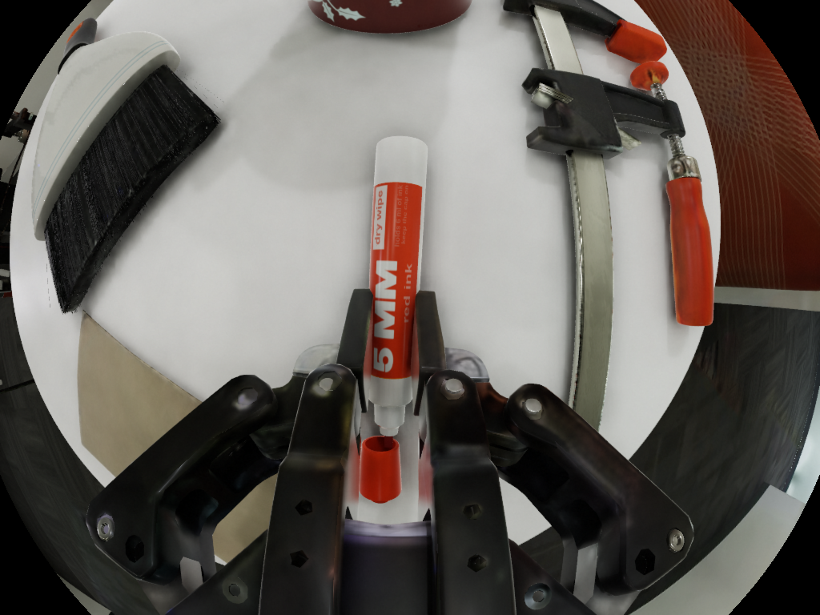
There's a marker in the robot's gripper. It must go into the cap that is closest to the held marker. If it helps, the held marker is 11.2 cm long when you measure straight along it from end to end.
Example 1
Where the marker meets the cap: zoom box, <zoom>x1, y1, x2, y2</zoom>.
<zoom>330, 360, 440, 470</zoom>
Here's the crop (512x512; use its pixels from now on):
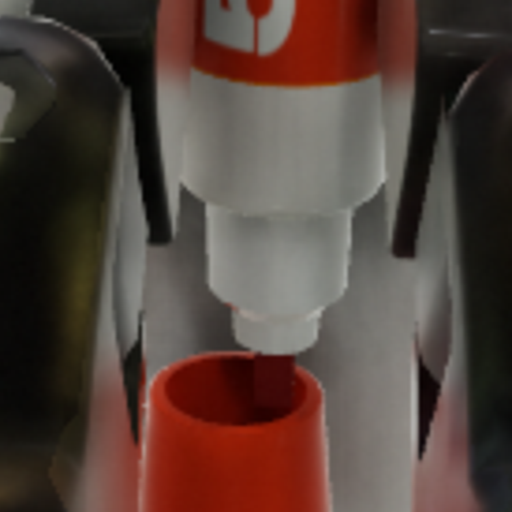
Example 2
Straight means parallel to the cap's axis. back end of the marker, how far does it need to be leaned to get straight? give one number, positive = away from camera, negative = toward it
+2°
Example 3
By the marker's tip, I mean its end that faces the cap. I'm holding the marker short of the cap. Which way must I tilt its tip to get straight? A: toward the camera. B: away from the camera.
A
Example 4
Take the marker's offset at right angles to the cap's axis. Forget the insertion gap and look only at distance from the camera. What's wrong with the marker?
Too close to the camera.
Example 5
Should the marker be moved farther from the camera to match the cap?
Yes
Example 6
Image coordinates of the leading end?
(273, 397)
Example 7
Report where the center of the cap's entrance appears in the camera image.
(236, 389)
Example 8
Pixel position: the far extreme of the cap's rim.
(237, 356)
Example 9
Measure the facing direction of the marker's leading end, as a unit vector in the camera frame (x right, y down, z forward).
[-0.05, 0.99, 0.11]
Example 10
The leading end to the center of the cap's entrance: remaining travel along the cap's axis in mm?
1 mm
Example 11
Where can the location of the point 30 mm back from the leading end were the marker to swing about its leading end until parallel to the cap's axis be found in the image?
(283, 59)
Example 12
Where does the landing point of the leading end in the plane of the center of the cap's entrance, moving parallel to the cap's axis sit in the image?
(273, 403)
